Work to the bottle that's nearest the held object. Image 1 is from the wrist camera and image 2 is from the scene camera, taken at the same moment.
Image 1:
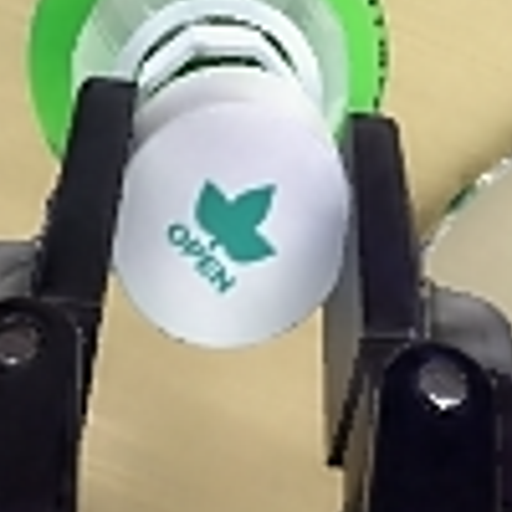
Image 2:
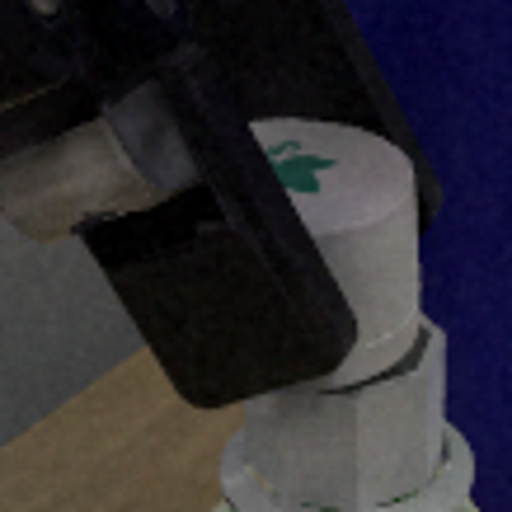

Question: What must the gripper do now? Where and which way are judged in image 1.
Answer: Shift the held object 6 mm up in the image. Then slide it straight on.
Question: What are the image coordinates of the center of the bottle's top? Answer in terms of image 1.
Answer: [219, 130]
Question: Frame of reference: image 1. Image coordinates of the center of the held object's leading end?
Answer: [227, 175]
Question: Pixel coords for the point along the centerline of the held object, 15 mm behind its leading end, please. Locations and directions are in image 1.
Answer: [230, 210]
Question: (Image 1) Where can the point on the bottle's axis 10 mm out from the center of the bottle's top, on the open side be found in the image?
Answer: [221, 148]
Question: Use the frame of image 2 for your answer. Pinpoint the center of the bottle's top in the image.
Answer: [342, 341]
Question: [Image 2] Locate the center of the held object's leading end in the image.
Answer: [295, 326]
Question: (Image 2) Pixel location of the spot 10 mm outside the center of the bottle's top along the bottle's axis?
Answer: [341, 269]
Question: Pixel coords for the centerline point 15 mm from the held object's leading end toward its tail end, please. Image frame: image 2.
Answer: [289, 215]
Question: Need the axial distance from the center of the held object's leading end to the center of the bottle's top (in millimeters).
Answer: 2
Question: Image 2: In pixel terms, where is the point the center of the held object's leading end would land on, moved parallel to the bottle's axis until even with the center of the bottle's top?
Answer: [295, 342]
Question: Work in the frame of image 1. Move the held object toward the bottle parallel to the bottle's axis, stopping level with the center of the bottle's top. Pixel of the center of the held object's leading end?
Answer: [227, 171]
